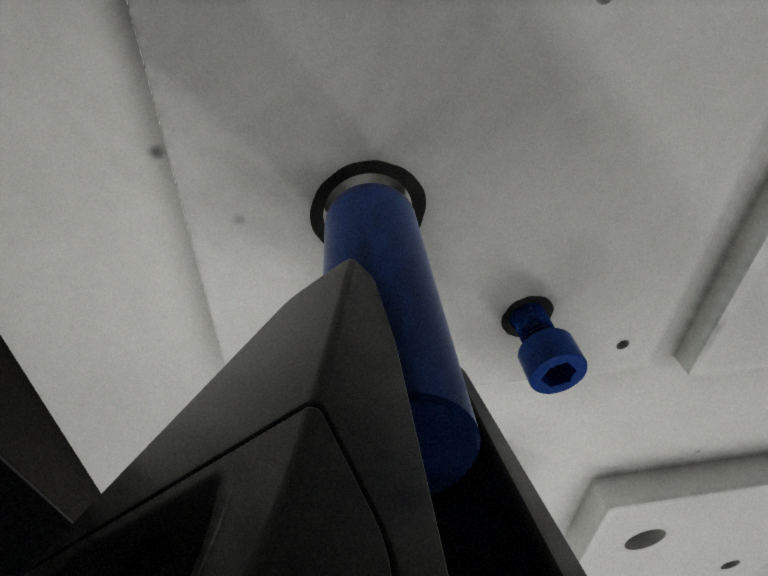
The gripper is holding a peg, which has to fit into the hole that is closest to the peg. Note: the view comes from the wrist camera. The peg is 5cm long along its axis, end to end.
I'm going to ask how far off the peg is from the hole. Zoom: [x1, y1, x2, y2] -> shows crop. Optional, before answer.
[200, 70, 500, 370]
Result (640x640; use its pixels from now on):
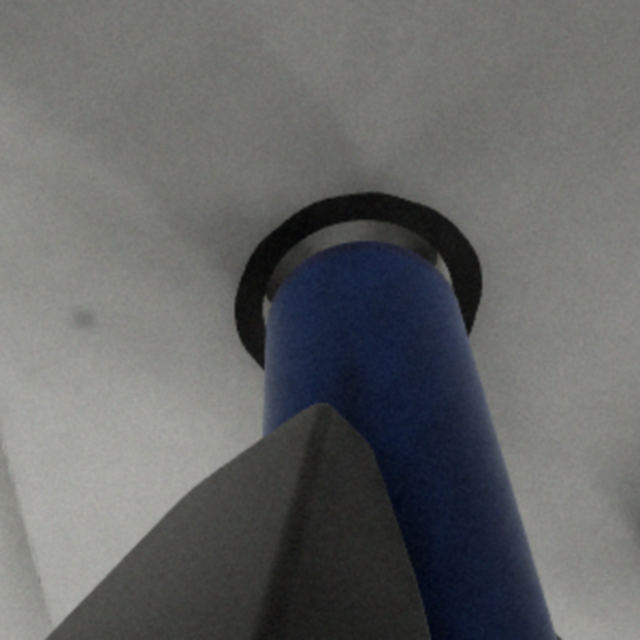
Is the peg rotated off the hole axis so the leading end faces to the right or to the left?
right
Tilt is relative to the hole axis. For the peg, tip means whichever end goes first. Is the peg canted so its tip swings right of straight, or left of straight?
Right
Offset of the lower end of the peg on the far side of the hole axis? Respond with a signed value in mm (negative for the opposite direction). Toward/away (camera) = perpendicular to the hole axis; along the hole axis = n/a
-3
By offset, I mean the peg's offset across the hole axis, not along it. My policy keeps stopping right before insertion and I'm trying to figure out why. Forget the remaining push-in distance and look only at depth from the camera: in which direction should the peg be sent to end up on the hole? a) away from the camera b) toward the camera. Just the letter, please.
a
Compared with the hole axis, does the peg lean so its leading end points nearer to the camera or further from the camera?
further
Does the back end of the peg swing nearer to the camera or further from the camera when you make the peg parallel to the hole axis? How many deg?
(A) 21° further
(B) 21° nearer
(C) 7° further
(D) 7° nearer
C
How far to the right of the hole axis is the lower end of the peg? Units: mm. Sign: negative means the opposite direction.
0
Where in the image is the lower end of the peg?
[364, 330]
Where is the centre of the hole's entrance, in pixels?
[359, 307]
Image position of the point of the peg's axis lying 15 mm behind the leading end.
[376, 426]
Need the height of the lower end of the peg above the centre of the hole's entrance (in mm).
9 mm
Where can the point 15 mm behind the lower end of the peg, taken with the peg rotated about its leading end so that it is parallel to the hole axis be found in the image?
[392, 444]
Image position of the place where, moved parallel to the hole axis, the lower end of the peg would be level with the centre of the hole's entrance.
[351, 276]
